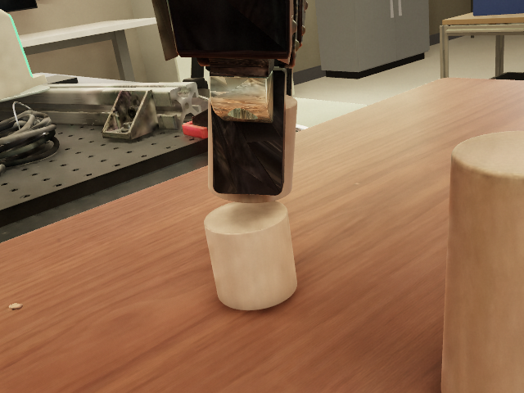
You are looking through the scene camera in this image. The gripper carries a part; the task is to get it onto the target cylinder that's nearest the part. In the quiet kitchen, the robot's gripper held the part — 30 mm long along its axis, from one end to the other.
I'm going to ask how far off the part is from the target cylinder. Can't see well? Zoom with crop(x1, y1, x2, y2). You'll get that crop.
crop(160, 110, 330, 280)
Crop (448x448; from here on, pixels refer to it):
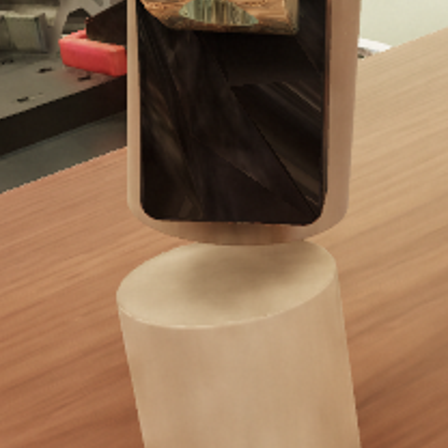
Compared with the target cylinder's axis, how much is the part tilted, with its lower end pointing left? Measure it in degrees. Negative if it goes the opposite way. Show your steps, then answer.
Lower end at (238, 202)
10 mm back along its center line: (239, 128)
If it were straight, that would be at (226, 128)
The difference has a component of 12.7 px right
At about 7.9 px/mm, that's 12.7 / 7.9 = 1.6 mm
Its rear end leans asin(1.6 / 10) = 9° that way, so its lower end points left
So: 9
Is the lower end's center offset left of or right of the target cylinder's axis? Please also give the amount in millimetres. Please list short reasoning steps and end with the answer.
Lower end at (238, 202), target cylinder at (225, 276)
Gap along the axis ≈ 9.0 mm
Pushed straight on, it lands at (247, 265)
Its miss has a component of 23.5 px right
Scale that way ≈ 7.66 px/mm
Offset = 23.5 / 7.66 = 3.1 mm
So: Right, 3.1 mm
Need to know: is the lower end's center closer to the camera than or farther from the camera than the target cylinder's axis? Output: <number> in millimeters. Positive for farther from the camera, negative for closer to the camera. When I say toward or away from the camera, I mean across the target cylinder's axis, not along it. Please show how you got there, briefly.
Lower end at (238, 202), target cylinder at (225, 276)
Gap along the axis ≈ 9.0 mm
Pushed straight on, it lands at (247, 265)
Its miss has a component of 7.0 px farther from the camera
Scale that way ≈ 2.96 px/mm
Offset = 7.0 / 2.96 = 2.4 mm
So: 2.4
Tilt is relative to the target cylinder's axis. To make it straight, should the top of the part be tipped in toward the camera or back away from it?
It should be tipped 2 degrees back away from the camera.
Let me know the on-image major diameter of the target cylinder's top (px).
223 px
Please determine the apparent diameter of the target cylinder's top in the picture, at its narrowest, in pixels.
87 px
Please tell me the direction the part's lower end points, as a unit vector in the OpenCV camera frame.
[-0.03, 0.92, 0.39]
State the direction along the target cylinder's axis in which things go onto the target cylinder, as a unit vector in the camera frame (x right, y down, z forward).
[0.13, 0.92, 0.36]
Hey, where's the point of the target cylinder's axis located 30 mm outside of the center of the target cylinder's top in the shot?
(190, 52)
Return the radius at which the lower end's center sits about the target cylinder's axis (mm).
3.9 mm
